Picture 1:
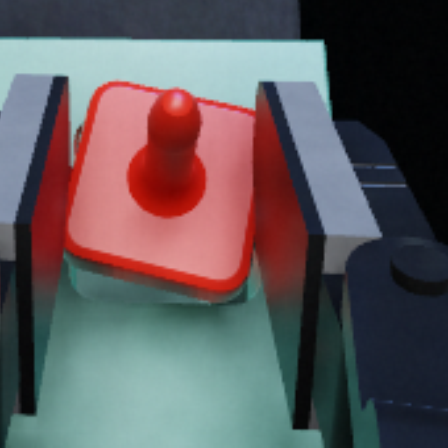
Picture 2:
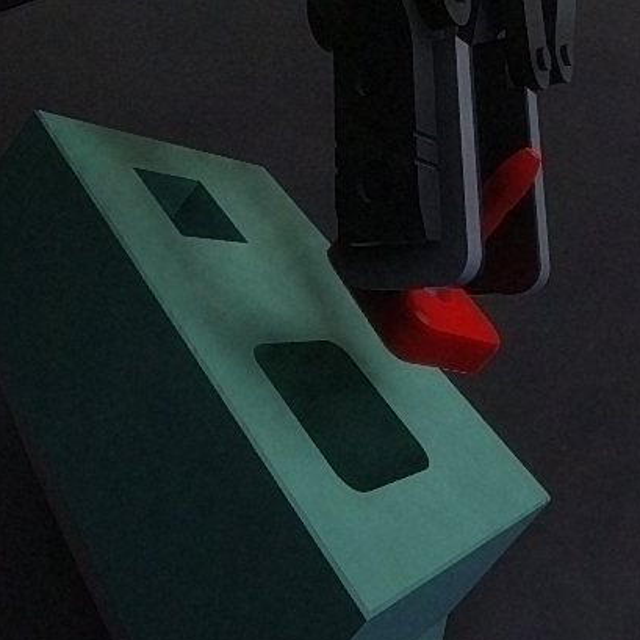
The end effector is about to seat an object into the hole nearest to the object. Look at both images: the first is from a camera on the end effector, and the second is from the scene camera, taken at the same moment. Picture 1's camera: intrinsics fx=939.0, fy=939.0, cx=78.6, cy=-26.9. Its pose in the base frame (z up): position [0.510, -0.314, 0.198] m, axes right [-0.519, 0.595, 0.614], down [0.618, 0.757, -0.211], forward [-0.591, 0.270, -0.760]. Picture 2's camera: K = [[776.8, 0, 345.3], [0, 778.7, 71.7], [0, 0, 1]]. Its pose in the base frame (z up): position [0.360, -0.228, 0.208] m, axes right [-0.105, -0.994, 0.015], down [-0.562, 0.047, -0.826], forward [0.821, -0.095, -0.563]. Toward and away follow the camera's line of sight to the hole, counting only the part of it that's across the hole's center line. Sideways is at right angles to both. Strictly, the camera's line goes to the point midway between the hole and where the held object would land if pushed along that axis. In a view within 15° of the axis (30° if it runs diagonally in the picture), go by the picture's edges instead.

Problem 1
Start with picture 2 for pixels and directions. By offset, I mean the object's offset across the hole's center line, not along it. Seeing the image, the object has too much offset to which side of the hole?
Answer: The left
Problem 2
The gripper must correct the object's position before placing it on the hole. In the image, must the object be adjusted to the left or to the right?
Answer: To the right
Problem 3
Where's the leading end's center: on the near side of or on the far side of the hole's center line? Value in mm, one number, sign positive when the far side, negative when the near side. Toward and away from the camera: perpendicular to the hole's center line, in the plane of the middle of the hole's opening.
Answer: 1.5
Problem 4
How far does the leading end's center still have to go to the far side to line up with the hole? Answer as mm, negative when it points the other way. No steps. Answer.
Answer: -1.5
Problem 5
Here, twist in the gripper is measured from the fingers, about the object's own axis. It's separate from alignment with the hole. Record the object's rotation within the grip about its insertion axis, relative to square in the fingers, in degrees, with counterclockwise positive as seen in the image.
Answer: -11°
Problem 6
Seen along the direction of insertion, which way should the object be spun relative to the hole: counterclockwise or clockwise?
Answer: It should be spun counterclockwise.
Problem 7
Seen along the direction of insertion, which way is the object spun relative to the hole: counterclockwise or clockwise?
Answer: It's spun clockwise.
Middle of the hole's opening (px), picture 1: (164, 205)
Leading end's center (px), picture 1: (164, 194)
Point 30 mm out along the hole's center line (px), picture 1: (170, 149)
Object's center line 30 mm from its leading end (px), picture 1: (174, 121)
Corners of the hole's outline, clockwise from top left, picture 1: (74, 114), (253, 117), (263, 305), (67, 300)
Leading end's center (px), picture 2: (398, 313)
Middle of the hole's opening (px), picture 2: (343, 406)
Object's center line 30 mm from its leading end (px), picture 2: (510, 181)
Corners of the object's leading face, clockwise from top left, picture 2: (316, 248), (403, 274), (481, 379), (392, 364)
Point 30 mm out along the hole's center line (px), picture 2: (451, 276)
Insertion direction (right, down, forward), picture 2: [-0.60, 0.79, 0.14]
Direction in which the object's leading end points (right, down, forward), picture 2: [-0.61, 0.78, 0.16]
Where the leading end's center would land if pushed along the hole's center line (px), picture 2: (334, 392)
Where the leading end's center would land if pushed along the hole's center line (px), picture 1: (161, 224)
